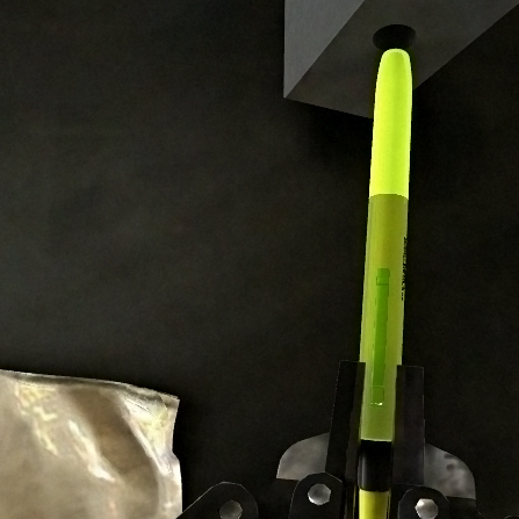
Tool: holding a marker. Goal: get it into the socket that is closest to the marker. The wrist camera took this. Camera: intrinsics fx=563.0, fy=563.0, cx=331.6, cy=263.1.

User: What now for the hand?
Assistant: Tilt the marker's tail end 5° to the right, pivoting on its leading end. Move the marker 4 mm toward the viewer. Then push it straight in.
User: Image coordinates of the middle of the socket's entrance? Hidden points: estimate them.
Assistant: (394, 38)
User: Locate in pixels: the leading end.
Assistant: (395, 54)
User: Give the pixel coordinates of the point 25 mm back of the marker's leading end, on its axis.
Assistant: (392, 123)
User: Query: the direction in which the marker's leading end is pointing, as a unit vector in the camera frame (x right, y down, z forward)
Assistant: [0.07, -0.98, 0.20]
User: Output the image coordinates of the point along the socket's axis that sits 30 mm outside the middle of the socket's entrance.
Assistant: (397, 121)
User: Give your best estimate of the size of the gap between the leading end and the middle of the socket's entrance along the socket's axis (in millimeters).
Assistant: 4 mm
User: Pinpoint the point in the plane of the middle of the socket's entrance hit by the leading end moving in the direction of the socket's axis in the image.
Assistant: (395, 45)
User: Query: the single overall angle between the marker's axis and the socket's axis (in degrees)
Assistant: 5°
